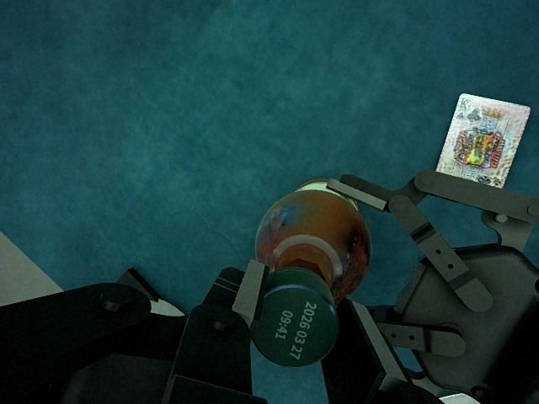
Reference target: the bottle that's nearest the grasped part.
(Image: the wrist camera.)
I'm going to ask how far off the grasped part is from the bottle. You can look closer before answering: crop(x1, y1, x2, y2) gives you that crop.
crop(180, 210, 350, 380)
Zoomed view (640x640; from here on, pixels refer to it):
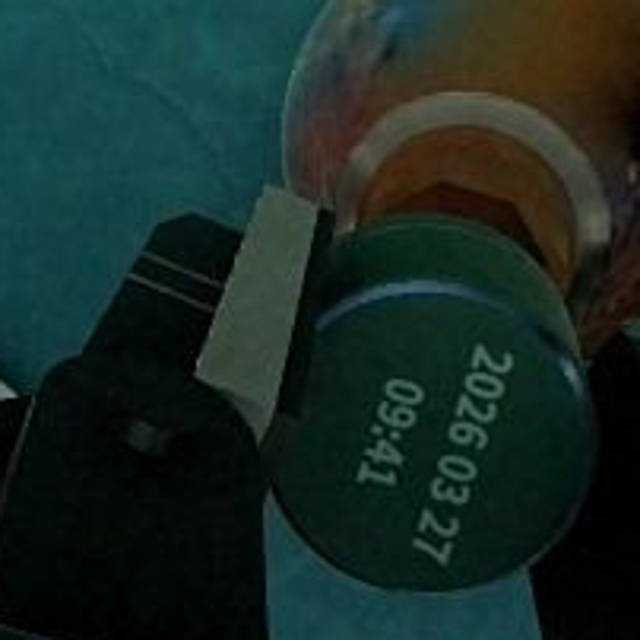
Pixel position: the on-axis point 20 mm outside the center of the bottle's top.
(430, 360)
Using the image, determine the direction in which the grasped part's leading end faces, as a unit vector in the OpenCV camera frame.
[0.07, -0.11, 0.99]
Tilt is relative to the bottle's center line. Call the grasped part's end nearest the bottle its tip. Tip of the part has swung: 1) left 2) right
1
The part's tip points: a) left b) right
a
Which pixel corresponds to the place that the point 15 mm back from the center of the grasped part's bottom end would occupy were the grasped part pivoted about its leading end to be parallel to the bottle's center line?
(400, 439)
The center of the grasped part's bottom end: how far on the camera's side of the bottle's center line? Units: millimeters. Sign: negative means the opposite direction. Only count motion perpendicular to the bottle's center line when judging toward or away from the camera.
-3.7
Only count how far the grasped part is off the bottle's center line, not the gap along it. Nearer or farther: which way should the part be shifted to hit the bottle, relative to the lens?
Nearer
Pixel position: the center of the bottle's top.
(453, 274)
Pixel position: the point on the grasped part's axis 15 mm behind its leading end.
(425, 440)
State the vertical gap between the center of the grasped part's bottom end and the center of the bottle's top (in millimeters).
12.4 mm
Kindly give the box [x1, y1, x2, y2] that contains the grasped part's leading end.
[275, 211, 575, 498]
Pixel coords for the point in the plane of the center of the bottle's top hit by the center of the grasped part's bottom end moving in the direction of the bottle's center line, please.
(439, 304)
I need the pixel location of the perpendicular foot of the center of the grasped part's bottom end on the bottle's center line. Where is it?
(440, 323)
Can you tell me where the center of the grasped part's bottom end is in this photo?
(424, 357)
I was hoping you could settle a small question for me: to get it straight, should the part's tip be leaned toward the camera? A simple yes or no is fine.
Yes
